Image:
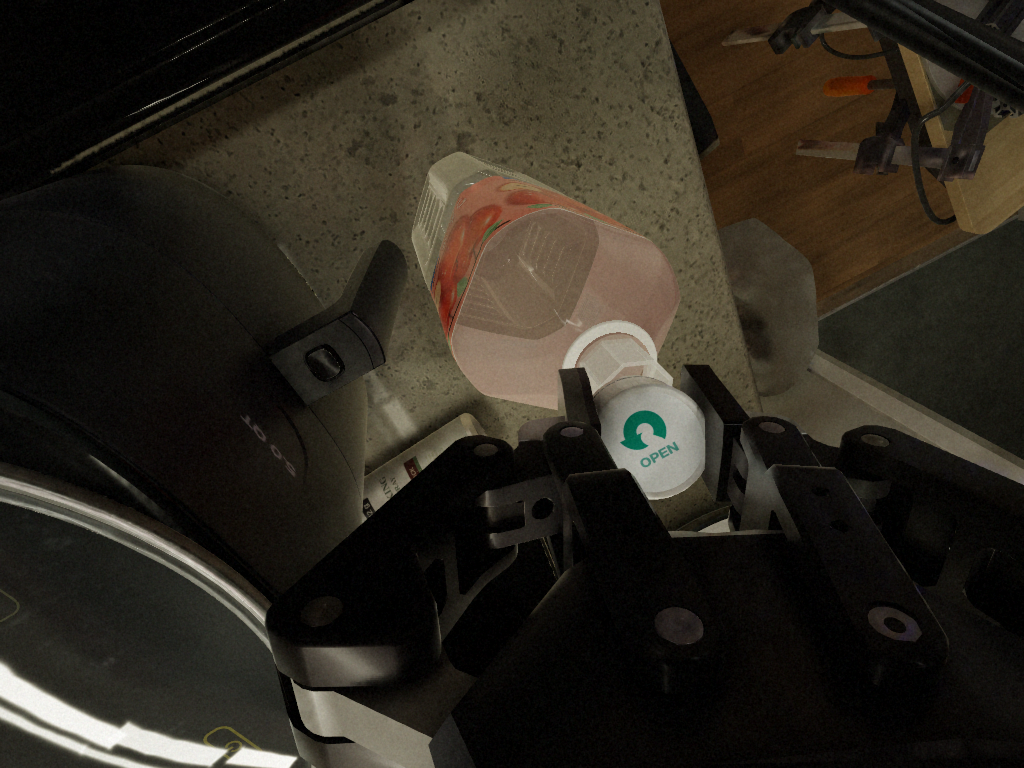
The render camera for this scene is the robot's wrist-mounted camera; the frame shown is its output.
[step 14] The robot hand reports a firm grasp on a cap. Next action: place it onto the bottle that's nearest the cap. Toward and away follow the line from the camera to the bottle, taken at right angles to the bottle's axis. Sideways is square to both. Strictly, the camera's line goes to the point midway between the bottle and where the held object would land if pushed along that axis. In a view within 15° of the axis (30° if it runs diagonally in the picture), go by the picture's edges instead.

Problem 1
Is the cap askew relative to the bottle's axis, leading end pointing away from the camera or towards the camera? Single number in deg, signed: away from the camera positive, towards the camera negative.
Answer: 25
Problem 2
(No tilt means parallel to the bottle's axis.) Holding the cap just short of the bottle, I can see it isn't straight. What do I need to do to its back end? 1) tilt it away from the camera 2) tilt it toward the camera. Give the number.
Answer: 1
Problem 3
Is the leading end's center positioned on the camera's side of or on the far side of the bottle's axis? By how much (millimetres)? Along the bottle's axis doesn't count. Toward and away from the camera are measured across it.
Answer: far side, 1.7 mm
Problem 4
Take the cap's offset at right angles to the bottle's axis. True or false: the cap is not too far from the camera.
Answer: False
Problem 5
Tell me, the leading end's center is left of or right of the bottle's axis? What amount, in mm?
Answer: left, 6.3 mm
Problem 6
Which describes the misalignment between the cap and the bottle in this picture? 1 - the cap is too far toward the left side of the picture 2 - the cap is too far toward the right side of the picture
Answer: 1
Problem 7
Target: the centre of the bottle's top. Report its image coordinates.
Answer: [635, 397]
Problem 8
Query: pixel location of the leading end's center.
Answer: [634, 429]
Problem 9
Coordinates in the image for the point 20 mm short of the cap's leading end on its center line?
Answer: [648, 443]
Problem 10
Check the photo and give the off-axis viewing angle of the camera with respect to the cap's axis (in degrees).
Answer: 14 degrees
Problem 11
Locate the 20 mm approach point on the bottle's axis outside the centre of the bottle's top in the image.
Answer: [666, 431]
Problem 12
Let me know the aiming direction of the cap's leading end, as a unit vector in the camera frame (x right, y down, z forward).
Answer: [0.03, -0.10, 0.99]
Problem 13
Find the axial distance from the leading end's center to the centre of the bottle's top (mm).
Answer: 9.0 mm
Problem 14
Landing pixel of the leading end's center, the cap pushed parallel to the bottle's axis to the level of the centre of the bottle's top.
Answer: [622, 414]
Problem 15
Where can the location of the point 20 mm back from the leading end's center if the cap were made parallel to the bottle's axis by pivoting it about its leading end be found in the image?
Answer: [666, 468]
